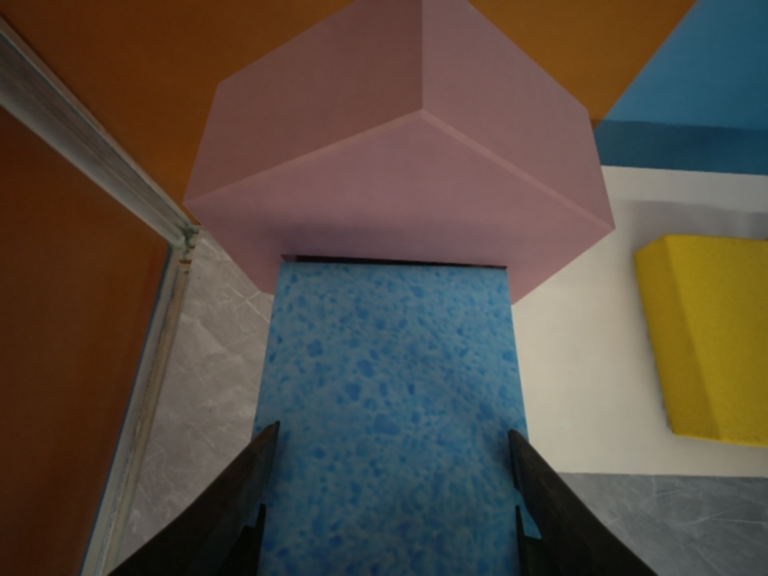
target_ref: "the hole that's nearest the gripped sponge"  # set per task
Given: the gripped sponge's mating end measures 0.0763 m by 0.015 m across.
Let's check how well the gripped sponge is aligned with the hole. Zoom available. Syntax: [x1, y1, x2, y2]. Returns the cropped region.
[140, 106, 610, 576]
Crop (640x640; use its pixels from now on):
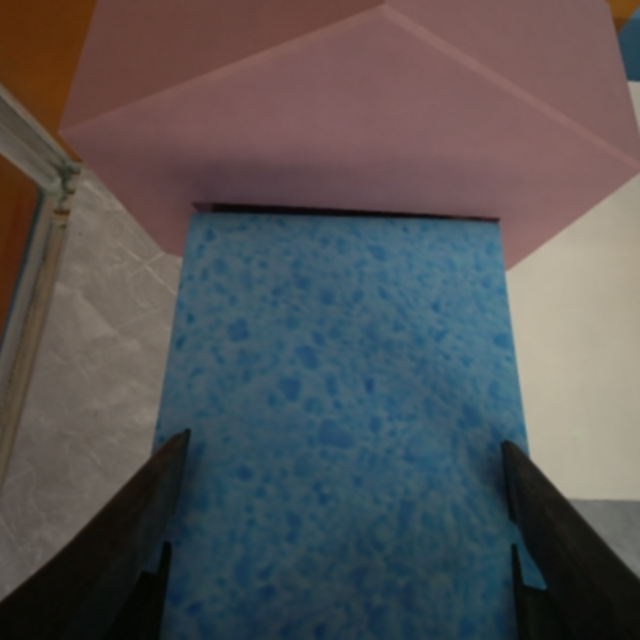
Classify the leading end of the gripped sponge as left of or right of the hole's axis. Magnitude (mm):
Left, 1 mm
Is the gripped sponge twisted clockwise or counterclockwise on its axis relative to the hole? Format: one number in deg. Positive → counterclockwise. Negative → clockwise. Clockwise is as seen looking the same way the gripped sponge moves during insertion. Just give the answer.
+3.7
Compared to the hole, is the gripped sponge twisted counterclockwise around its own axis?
Yes
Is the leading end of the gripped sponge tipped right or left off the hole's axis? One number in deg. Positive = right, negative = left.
-0.3
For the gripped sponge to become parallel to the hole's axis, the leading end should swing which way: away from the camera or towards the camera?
Towards
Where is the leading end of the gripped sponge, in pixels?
[342, 226]
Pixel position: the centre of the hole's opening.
[345, 222]
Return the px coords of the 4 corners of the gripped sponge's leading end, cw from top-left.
[192, 209], [498, 216], [481, 242], [208, 235]
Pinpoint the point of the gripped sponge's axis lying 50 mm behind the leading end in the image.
[336, 435]
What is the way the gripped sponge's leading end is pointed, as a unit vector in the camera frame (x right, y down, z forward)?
[0.03, -0.91, 0.41]
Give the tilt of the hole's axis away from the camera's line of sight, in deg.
66.0°
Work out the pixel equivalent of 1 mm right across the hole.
3.8
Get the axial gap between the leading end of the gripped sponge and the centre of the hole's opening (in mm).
1 mm
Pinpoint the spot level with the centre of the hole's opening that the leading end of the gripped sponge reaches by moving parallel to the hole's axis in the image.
[342, 222]
